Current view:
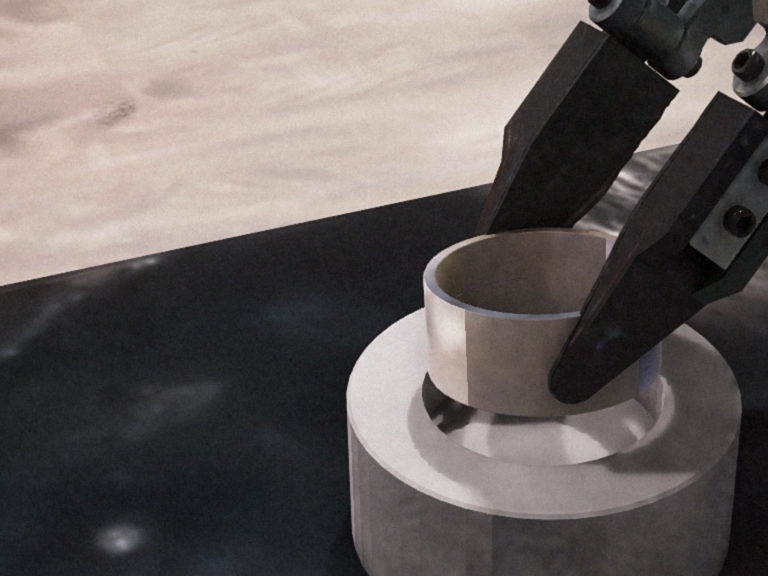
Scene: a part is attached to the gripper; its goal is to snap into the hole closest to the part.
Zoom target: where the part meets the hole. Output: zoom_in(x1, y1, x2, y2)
zoom_in(358, 90, 768, 500)
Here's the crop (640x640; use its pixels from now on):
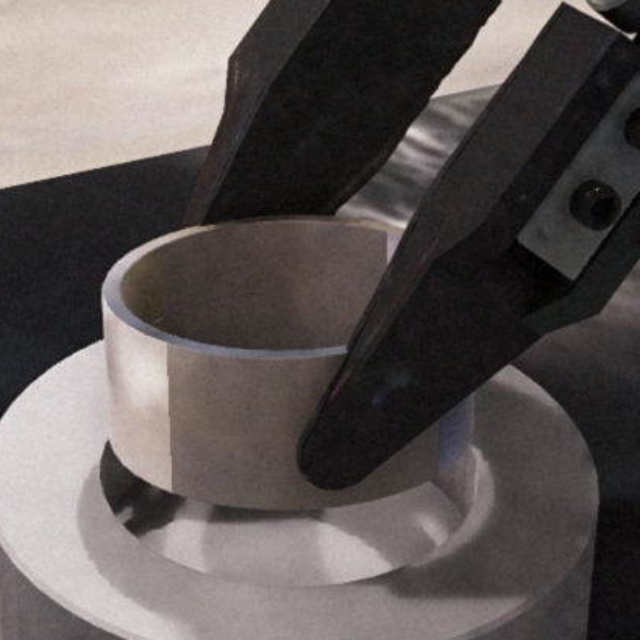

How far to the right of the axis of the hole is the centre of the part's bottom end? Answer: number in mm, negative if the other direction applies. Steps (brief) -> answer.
Bottom at [290, 429], hole at [288, 469]
Gap along the axis ≈ 5.7 mm
Pushed straight in, it lands at [289, 467]
Its miss has a component of 0.9 px to the right
Scale that way ≈ 8.24 px/mm
Offset = 0.9 / 8.24 = 0.1 mm
Answer: 0.1

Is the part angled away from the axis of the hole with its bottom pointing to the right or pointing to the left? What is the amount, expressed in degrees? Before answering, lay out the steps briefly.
Bottom at [290, 429]
10 mm back along its center line: [288, 353]
If it were straight, that would be at [291, 360]
The difference has a component of 3.6 px to the left
At about 8.41 px/mm, that's 3.6 / 8.41 = 0.4 mm
Its tail end leans asin(0.4 / 10) = 2° that way, so its bottom points to the right
Answer: Right, 2°

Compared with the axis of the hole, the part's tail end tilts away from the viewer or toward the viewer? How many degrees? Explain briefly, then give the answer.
If it were straight, the part would be seen about 55° from end-on
It's seen about 65° from end-on
Its tail end leans 65 - 55 = 10° away from the viewer, so its bottom points toward the viewer
Answer: Away, 10°

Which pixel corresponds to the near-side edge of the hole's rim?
[285, 586]

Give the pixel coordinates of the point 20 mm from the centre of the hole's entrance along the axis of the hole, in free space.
[291, 332]

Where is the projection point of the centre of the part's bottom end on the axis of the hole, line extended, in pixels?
[289, 431]
